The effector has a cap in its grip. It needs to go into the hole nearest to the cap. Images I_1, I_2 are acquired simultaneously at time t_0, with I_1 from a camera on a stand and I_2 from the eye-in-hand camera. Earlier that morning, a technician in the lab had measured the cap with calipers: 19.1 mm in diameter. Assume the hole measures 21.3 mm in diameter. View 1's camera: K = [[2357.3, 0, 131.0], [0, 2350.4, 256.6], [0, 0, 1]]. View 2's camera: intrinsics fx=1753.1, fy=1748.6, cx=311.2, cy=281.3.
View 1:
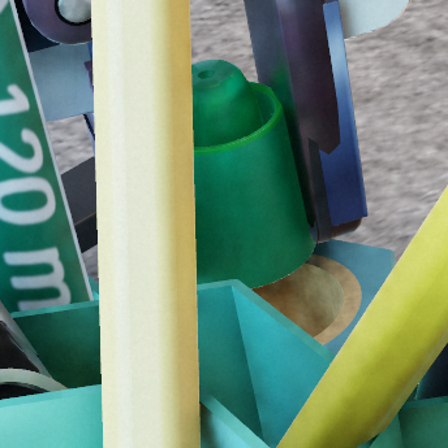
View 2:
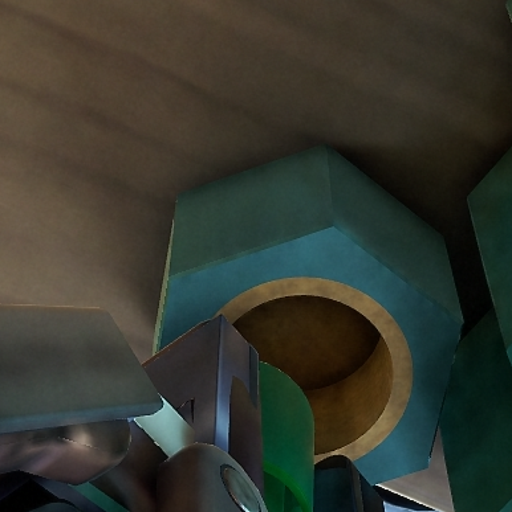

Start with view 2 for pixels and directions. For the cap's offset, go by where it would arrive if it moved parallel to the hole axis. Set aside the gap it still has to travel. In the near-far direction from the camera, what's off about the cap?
It's too far from the camera.
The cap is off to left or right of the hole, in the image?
Left
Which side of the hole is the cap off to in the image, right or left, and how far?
Left, 8.2 mm
